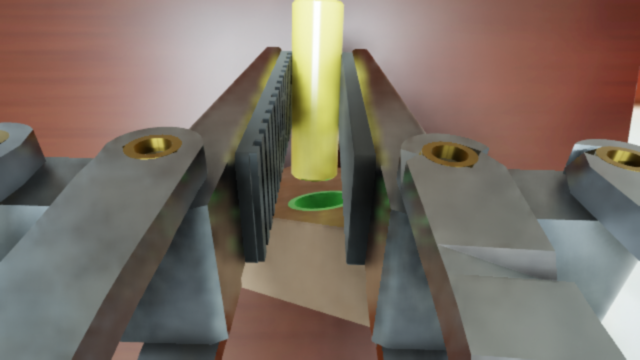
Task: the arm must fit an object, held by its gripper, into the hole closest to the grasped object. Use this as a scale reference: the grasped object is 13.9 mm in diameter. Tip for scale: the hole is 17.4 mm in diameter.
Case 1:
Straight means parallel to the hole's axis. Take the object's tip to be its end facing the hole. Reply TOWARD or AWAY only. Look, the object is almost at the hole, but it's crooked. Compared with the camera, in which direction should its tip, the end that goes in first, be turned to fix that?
TOWARD
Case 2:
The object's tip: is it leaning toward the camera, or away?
away
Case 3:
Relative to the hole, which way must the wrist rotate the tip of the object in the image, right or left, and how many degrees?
Right, 8 degrees
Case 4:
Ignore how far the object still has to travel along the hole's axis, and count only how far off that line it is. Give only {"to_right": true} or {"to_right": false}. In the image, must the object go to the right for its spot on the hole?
{"to_right": true}
